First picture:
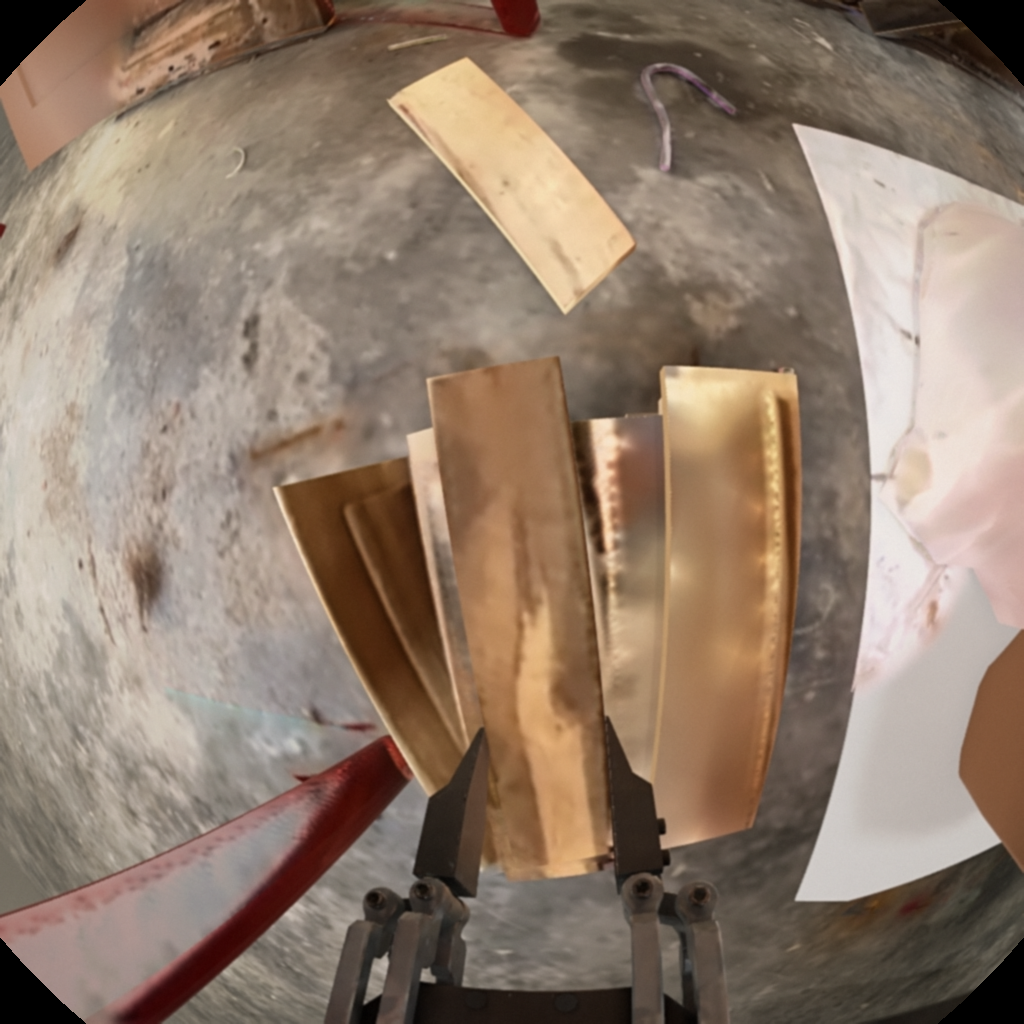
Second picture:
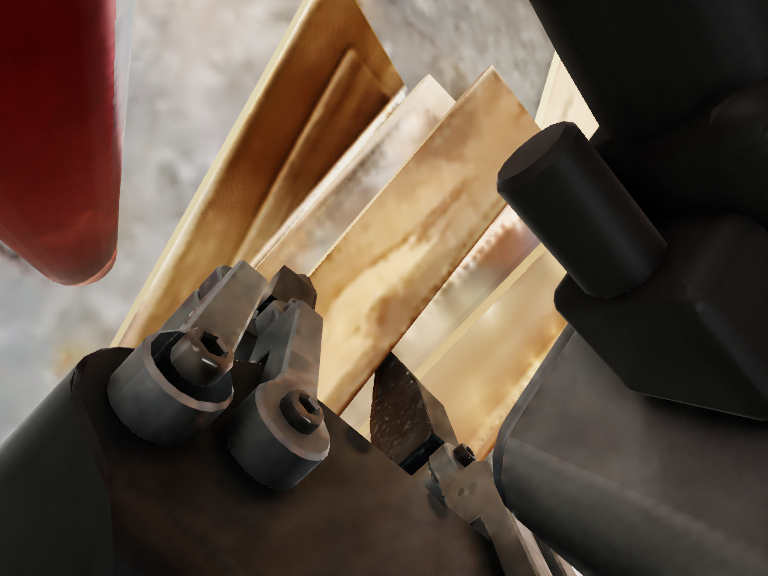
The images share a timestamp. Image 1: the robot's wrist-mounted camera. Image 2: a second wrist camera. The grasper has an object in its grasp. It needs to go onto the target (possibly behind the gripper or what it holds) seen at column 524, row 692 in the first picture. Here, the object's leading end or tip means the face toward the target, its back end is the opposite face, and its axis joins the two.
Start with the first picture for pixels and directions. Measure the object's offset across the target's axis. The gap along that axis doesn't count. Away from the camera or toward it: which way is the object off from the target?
toward
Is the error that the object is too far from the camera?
No
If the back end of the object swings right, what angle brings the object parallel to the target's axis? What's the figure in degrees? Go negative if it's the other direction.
1
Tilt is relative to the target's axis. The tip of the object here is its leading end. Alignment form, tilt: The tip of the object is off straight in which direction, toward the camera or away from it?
The tip is off straight by 2° away from the camera.
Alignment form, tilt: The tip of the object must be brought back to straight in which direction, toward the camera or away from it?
The tip must be brought back 2° toward the camera.
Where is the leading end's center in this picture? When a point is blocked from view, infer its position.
(539, 645)
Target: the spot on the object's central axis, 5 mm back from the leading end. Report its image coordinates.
(538, 650)
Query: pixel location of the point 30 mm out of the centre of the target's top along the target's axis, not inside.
(513, 731)
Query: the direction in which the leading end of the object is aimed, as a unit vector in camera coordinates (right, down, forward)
[0.16, -0.01, 0.99]
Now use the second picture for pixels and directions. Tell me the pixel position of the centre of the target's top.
(326, 293)
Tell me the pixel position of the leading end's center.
(388, 267)
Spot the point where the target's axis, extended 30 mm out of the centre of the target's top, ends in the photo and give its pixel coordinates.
(349, 293)
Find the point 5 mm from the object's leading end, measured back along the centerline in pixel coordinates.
(393, 266)
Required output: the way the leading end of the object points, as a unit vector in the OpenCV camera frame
[-0.39, 0.04, 0.92]
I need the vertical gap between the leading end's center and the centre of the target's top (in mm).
11.3
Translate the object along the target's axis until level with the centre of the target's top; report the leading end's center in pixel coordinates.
(377, 269)
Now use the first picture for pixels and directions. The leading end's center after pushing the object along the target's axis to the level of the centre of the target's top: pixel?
(542, 635)
